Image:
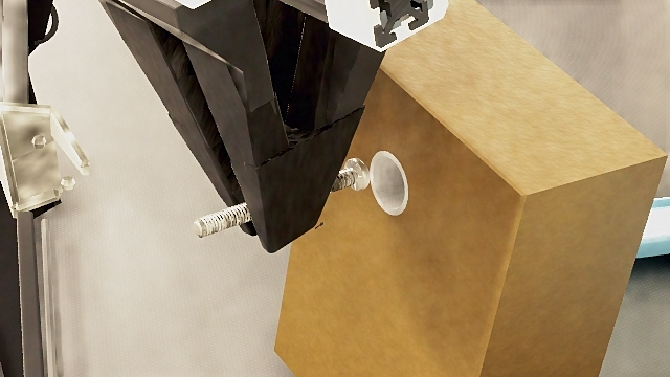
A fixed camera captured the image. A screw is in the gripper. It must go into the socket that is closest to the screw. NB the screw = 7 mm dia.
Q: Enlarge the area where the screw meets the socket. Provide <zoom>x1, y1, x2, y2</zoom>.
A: <zoom>280, 100, 440, 260</zoom>
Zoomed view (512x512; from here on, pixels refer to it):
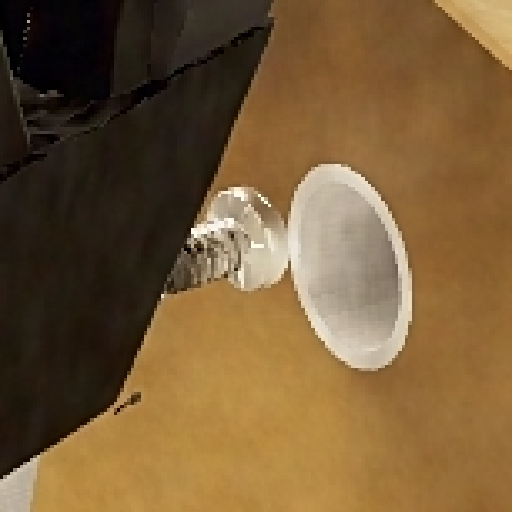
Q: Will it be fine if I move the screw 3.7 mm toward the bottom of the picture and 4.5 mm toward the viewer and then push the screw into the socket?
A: Not yet. Swing the screw's back end 4 degrees toward the top of the picture, pivoting on its leading end. Then make that move, and slide it straight in.
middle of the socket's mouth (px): [349, 267]
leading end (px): [268, 231]
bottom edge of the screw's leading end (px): [284, 280]
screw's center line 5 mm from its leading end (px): [209, 251]
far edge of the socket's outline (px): [303, 278]
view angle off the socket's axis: 57 degrees
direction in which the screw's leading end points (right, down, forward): [0.79, -0.27, 0.54]
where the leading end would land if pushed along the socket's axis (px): [300, 223]
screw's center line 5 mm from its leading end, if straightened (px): [206, 247]
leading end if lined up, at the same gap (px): [317, 275]
